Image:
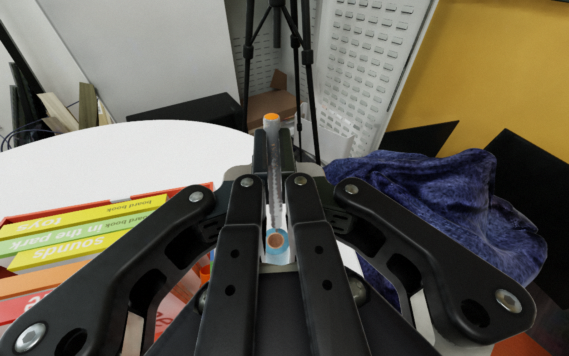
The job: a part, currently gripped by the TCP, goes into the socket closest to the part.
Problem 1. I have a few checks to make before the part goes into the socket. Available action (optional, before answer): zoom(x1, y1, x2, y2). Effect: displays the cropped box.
zoom(220, 170, 320, 270)
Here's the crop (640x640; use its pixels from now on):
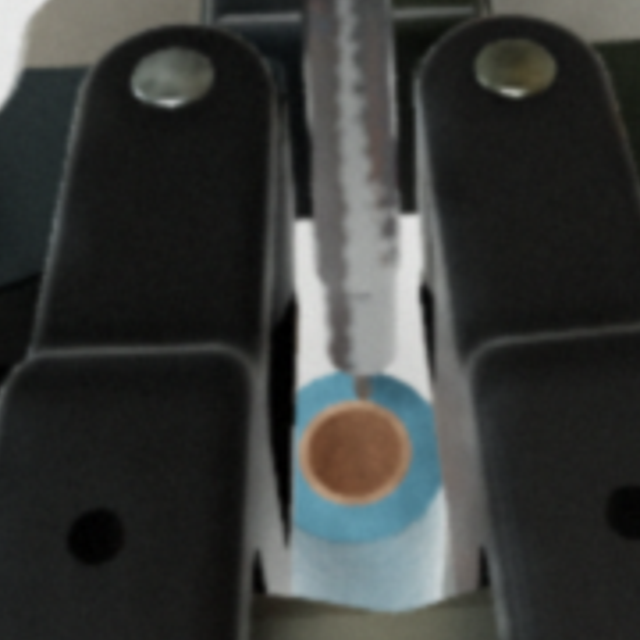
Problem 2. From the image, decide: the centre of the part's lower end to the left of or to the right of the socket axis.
Right
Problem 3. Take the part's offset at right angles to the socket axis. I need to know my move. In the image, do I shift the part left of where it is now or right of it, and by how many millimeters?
Left of it, 2 mm
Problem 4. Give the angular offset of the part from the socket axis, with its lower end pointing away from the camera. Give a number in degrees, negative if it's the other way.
-6
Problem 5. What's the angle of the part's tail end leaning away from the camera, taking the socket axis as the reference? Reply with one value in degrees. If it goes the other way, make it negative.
6
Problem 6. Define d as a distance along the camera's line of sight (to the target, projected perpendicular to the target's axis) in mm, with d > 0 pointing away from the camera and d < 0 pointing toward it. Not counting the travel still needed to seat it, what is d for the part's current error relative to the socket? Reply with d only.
5
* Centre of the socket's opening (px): [354, 451]
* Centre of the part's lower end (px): [364, 396]
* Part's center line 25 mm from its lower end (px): [358, 268]
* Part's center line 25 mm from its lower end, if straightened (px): [359, 285]
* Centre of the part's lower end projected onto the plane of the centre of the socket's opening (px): [365, 418]
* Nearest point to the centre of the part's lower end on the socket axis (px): [353, 429]
